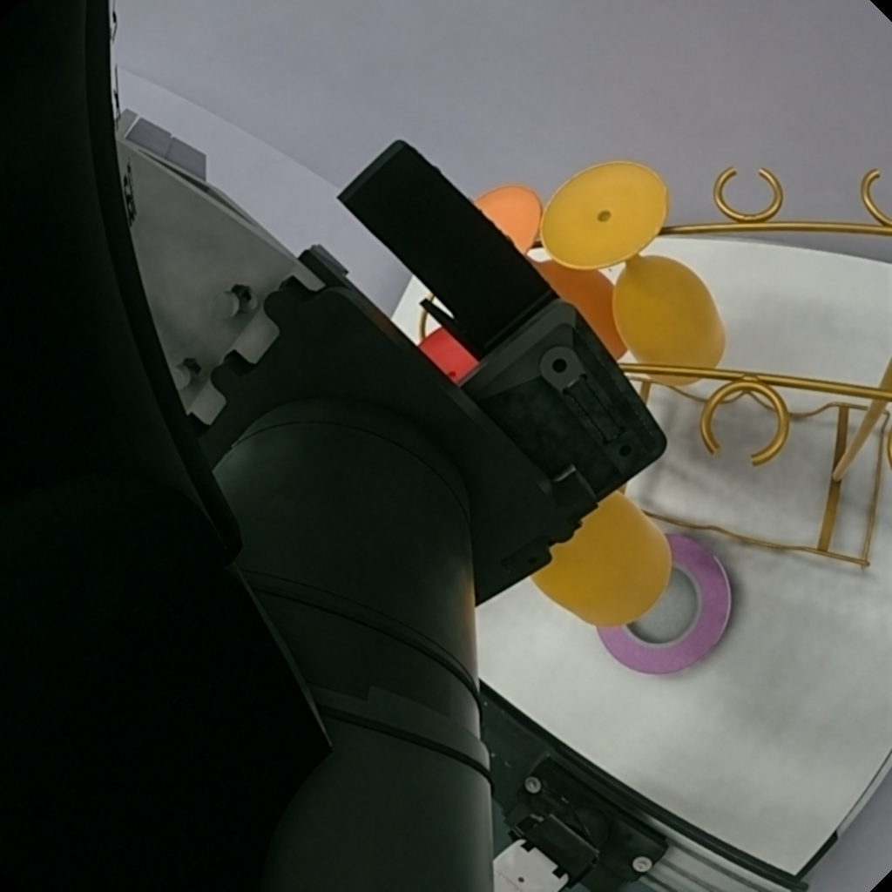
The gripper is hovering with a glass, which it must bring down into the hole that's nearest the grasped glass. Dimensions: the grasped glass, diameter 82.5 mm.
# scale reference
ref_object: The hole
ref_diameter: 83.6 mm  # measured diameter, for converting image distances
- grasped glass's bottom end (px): (615, 569)
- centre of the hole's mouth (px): (658, 604)
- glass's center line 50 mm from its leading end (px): (582, 543)
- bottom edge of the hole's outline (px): (660, 643)
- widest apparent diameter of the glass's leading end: 120 px
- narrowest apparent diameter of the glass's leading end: 98 px
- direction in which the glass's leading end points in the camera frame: [0.68, 0.53, 0.51]
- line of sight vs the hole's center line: 13 degrees
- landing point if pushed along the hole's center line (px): (665, 577)

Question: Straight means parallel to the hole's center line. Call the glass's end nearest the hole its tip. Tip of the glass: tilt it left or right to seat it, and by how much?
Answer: Left by 4°

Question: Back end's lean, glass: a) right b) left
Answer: b

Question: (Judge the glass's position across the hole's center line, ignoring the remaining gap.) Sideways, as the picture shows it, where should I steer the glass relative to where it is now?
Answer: Further left

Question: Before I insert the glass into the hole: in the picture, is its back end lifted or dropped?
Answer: Lifted

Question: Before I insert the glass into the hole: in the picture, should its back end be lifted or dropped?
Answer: Dropped

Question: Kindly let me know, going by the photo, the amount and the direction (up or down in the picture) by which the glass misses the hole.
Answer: Up, 26.6 mm

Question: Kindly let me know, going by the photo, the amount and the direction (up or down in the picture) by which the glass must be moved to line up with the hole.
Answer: Down, 26.6 mm
